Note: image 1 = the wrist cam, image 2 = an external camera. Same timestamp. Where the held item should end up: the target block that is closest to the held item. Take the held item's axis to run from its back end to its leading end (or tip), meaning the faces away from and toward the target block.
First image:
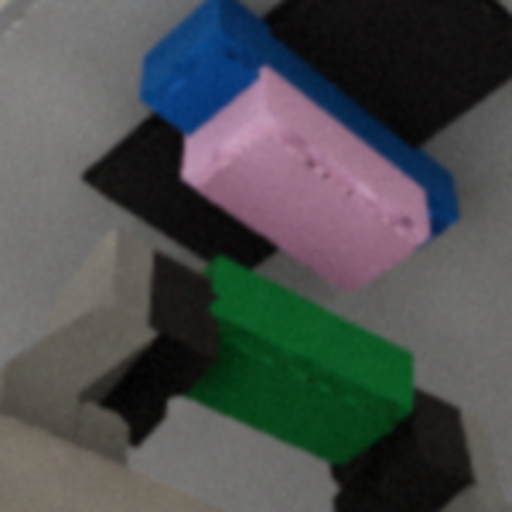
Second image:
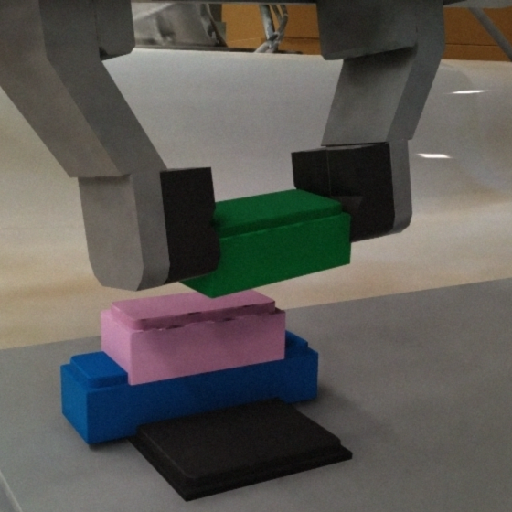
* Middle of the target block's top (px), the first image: (310, 219)
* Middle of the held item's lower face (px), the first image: (286, 335)
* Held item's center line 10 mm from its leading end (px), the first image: (280, 395)
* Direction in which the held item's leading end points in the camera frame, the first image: [0.05, -0.73, 0.69]
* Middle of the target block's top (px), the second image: (194, 301)
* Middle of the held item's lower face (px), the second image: (257, 267)
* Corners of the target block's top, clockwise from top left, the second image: (106, 301), (245, 285), (279, 301), (132, 321)
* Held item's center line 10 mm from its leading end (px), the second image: (259, 214)
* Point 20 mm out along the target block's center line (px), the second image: (194, 198)
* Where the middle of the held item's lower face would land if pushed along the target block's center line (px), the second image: (256, 312)
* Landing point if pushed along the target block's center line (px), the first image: (285, 289)

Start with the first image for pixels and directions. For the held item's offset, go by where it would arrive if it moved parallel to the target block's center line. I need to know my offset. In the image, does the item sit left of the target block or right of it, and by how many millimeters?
Left of it, 3.7 mm

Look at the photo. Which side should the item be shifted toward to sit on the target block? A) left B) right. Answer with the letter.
B

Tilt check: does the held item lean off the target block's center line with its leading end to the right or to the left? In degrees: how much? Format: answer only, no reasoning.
6° right

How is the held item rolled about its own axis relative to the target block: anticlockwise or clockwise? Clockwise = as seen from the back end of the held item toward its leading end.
Anticlockwise

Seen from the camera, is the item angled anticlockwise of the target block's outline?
Yes

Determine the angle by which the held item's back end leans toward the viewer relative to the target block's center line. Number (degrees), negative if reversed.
-2

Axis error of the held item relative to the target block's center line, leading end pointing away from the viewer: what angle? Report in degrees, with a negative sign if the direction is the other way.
-2

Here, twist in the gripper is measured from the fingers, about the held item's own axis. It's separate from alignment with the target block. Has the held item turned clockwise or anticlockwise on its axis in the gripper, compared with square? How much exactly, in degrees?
1° anticlockwise

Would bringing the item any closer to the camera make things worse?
No

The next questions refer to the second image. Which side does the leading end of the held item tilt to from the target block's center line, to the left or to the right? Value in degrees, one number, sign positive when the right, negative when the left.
0

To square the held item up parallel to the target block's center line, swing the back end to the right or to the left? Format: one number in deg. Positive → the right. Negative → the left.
0
